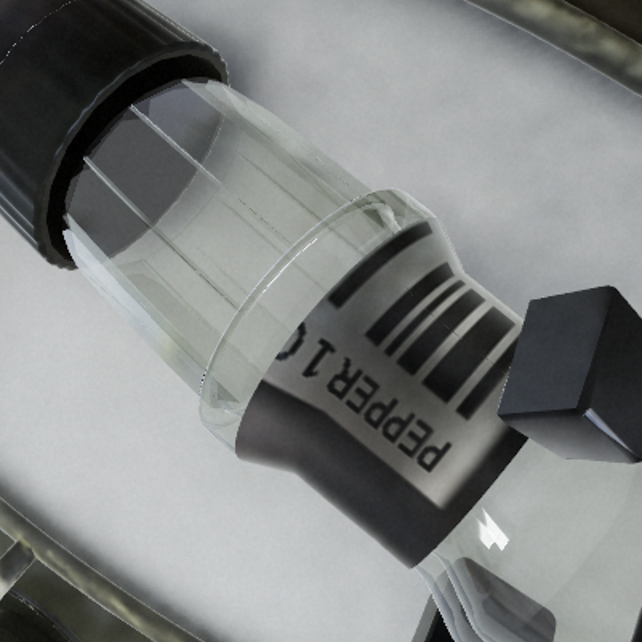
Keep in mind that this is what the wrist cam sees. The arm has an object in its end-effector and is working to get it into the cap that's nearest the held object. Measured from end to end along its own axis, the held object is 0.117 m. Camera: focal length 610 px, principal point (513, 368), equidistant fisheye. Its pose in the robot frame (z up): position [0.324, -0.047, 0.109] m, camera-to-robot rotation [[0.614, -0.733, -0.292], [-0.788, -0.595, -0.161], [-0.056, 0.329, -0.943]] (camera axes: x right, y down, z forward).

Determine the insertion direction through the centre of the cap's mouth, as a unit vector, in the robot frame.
[0.00, 1.00, -0.01]
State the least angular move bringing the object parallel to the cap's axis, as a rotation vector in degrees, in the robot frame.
[8, 0, -1]
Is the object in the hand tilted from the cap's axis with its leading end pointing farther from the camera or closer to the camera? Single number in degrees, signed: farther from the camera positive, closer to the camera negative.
+8
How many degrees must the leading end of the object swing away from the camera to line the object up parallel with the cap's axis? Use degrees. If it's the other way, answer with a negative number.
-8
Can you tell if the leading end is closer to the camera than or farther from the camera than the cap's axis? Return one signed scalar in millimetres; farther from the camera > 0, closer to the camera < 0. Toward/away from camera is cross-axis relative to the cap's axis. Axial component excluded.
0
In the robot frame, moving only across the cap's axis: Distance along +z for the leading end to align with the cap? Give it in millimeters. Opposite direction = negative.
0
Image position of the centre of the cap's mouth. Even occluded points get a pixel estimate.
(139, 162)
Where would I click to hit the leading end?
(156, 178)
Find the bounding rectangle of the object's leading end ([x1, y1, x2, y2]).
[60, 76, 241, 271]
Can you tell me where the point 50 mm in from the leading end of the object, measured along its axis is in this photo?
(386, 380)
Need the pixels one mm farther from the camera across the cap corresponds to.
3.0
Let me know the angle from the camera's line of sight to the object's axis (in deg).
54 degrees
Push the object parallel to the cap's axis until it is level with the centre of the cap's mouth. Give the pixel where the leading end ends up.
(138, 163)
